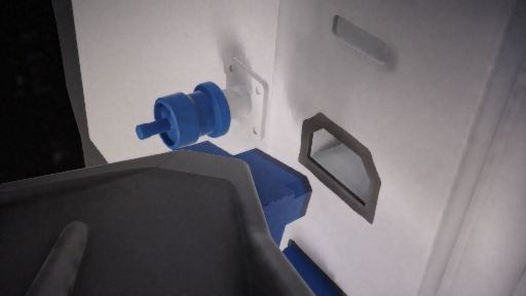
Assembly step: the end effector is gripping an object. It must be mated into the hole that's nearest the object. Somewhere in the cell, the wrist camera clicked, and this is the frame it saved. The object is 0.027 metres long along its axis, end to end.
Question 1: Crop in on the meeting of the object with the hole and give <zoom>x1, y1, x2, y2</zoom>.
<zoom>210, 70, 420, 280</zoom>
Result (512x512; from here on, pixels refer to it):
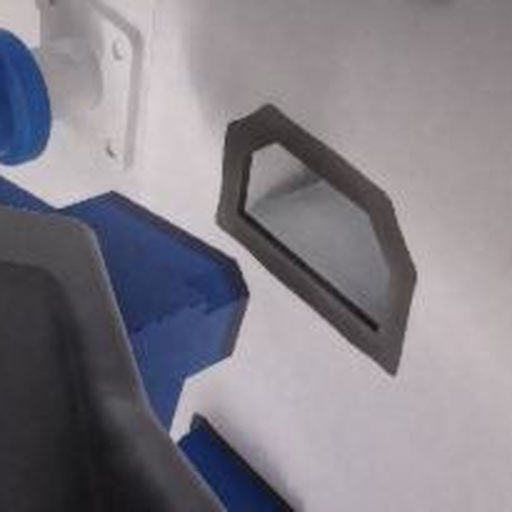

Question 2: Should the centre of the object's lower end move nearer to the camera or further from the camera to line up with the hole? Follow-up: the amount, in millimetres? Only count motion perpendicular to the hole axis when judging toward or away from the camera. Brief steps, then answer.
Leading end at (162, 265), hole at (311, 225)
Gap along the axis ≈ 13.4 mm
Pushed straight in, it lands at (289, 214)
Its miss has a component of 16.5 px further from the camera
Scale that way ≈ 6.95 px/mm
Offset = 16.5 / 6.95 = 2.4 mm
Answer: 2.4 mm nearer

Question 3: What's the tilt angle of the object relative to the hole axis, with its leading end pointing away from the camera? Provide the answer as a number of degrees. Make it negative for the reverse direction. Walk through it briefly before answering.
If it were straight, the object would be seen about 60° from end-on
It's seen about 41° from end-on
Its tail end leans 60 - 41 = 19° nearer to the camera, so its leading end points further from the camera
Answer: 19

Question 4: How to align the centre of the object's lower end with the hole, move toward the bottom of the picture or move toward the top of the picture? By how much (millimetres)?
1.5 mm down

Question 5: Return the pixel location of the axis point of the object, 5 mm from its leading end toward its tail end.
(123, 281)

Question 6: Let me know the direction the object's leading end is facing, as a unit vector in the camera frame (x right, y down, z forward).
[0.62, -0.21, 0.76]

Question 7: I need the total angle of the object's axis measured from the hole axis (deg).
20
